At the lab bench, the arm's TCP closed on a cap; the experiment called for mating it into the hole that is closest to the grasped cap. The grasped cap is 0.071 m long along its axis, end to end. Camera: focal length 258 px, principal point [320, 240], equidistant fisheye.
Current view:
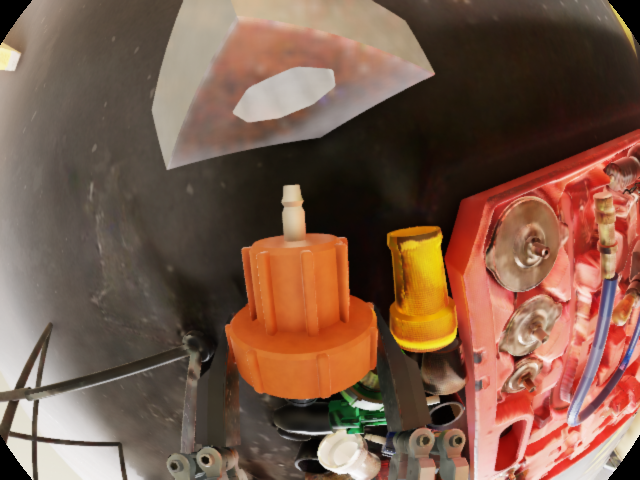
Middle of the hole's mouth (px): [286, 96]
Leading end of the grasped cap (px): [291, 185]
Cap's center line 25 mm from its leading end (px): [296, 251]
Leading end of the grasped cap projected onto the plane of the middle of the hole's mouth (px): [261, 105]
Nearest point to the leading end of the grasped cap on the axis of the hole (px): [316, 176]
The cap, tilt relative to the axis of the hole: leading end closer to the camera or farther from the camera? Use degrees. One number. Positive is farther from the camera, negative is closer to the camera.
-1
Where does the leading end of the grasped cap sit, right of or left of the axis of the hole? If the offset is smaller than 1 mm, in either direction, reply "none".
Left
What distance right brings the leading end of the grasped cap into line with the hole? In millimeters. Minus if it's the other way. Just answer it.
+10.1
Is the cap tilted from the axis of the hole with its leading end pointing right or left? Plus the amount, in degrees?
17° right
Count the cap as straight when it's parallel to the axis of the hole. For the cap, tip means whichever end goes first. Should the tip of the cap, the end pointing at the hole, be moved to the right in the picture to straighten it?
No
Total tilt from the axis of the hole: 17°
